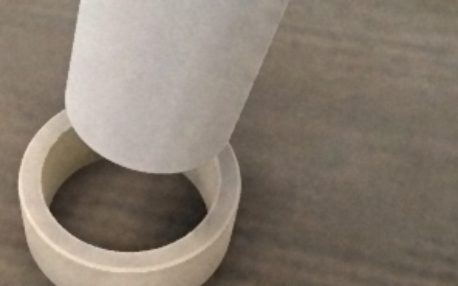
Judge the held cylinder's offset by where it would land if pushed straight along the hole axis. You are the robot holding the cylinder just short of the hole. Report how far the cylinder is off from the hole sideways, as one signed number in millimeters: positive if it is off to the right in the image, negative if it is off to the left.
+3.0 mm

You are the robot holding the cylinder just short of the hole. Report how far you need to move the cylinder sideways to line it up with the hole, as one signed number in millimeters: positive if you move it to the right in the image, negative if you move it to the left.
-3.0 mm

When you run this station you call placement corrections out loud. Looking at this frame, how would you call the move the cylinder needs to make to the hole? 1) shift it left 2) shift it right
1

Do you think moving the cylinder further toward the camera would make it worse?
No

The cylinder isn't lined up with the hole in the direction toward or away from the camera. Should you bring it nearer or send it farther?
Nearer

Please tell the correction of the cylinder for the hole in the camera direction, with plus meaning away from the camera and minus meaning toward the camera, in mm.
-4.1 mm

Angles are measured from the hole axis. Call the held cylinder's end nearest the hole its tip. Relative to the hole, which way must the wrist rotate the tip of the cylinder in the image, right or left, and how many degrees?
Right, 9 degrees

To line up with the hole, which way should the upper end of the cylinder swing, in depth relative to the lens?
Toward the lens
